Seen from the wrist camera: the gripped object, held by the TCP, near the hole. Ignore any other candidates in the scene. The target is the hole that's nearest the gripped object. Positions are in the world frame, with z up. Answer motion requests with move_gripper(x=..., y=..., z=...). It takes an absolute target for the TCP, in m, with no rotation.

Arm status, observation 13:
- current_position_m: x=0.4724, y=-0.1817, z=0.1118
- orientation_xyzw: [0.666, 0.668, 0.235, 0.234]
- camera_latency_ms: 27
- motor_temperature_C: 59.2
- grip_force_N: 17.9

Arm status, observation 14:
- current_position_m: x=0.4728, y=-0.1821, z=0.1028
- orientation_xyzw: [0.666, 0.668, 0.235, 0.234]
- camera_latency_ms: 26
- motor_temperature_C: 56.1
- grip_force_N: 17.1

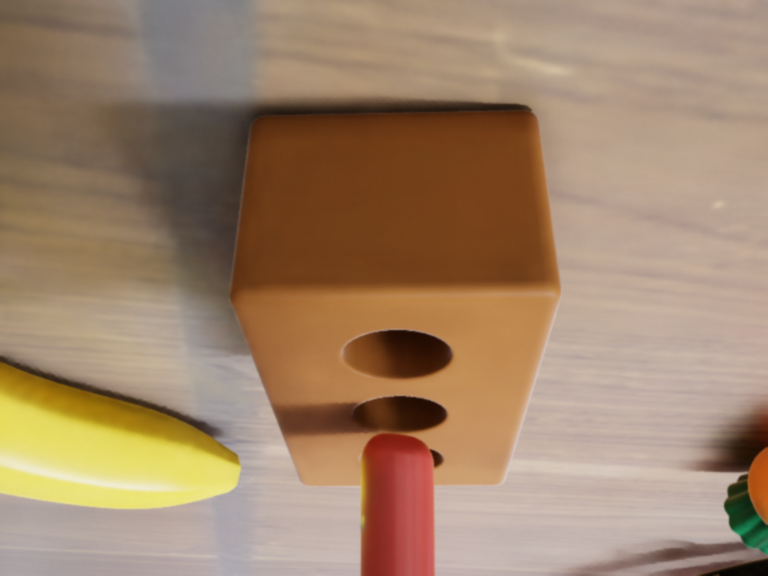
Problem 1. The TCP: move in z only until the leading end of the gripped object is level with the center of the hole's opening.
move_gripper(x=0.4728, y=-0.1821, z=0.0983)
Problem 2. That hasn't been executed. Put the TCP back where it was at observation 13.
move_gripper(x=0.4724, y=-0.1817, z=0.1118)
